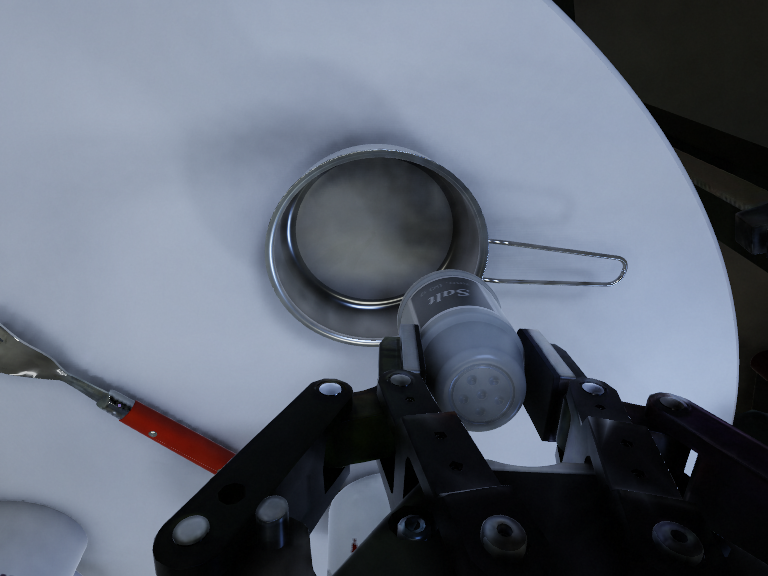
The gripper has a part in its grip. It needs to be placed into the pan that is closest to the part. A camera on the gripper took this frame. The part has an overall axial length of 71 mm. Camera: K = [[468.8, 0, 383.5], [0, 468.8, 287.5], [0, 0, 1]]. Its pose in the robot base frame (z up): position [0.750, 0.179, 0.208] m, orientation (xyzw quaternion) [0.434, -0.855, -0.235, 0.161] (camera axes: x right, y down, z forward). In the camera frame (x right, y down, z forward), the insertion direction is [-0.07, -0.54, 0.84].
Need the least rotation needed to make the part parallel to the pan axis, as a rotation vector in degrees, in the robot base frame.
[-8, -17, 0]

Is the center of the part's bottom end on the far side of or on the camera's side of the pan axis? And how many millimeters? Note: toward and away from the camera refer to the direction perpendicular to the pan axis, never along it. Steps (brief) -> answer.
Leading end at [448, 319], pan at [378, 261]
Gap along the axis ≈ 15.1 mm
Pushed straight in, it lands at [442, 299]
Its miss has a component of 52.1 px away from the camera
Scale that way ≈ 1.84 px/mm
Offset = 52.1 / 1.84 = 28.3 mm
=> far side, 28.3 mm

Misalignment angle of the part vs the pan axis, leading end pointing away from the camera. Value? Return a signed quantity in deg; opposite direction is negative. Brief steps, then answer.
If it were straight, the part would be seen about 38° from end-on
It's seen about 20° from end-on
Its back end leans 38 - 20 = 18° towards the camera, so its leading end points away from the camera
=> +18

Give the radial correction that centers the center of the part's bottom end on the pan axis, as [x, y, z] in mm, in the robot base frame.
[35.5, 12.0, 0.0]

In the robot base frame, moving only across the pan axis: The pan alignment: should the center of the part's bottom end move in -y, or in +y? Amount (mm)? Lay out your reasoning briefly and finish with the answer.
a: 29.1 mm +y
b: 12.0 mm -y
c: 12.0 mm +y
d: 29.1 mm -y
Move right ≈ -24.5 mm, along [-0.38, -0.93, 0.00]
Move away from the camera ≈ -28.3 mm, along [-0.93, 0.38, 0.00]
y: -24.5 × -0.93 + -28.3 × 0.38 = 12.0 mm
=> c
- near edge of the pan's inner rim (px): [351, 159]
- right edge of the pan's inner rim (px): [483, 236]
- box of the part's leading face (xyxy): [397, 268, 499, 366]
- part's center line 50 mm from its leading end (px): [468, 365]
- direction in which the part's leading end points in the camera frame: [-0.01, -0.25, 0.97]
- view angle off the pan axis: 30°
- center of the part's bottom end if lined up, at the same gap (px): [380, 278]
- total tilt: 19°
